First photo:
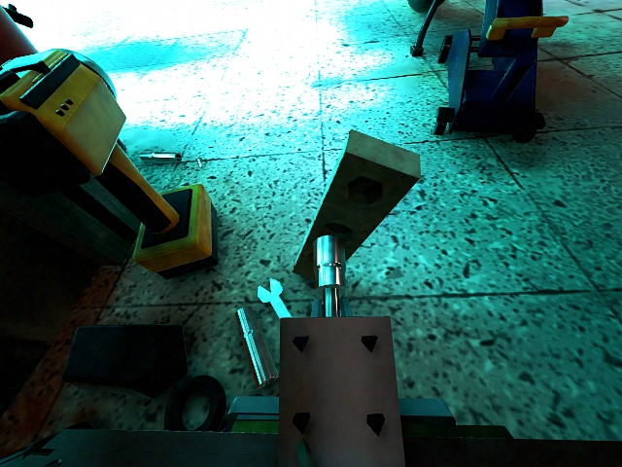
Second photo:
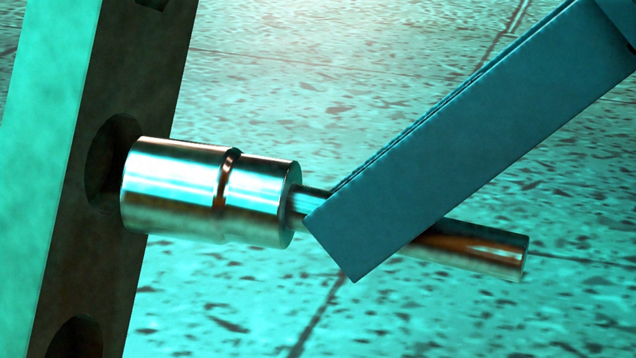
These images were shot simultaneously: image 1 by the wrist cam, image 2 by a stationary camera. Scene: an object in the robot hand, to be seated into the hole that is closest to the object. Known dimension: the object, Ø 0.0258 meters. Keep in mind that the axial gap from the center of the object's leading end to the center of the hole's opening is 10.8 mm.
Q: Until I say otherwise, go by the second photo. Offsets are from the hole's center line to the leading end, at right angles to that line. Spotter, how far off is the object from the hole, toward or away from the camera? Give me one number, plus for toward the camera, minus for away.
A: +4.5 mm
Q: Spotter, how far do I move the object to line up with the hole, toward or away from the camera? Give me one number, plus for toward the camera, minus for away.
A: -4.5 mm
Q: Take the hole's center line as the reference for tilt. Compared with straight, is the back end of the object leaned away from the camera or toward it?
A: Away from the camera
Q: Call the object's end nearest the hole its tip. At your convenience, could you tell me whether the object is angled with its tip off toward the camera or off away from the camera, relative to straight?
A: Toward
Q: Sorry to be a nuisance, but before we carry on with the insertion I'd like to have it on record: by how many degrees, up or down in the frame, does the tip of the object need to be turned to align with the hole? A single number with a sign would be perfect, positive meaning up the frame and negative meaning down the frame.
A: +5°
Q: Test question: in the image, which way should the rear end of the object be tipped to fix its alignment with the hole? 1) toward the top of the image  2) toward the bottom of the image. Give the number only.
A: 2
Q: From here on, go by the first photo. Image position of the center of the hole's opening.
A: (337, 233)
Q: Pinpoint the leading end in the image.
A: (328, 243)
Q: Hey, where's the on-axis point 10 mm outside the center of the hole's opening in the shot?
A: (335, 242)
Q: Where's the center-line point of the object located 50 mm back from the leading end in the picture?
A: (331, 301)
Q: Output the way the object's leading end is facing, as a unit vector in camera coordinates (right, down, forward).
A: [0.00, -0.82, 0.58]
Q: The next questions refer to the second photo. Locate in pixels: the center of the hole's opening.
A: (115, 164)
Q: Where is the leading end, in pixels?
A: (137, 183)
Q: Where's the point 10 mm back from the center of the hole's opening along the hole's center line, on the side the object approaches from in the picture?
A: (146, 171)
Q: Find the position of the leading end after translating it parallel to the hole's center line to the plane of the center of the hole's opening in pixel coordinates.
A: (103, 174)
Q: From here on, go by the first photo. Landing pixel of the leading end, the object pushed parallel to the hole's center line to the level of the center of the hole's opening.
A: (330, 233)
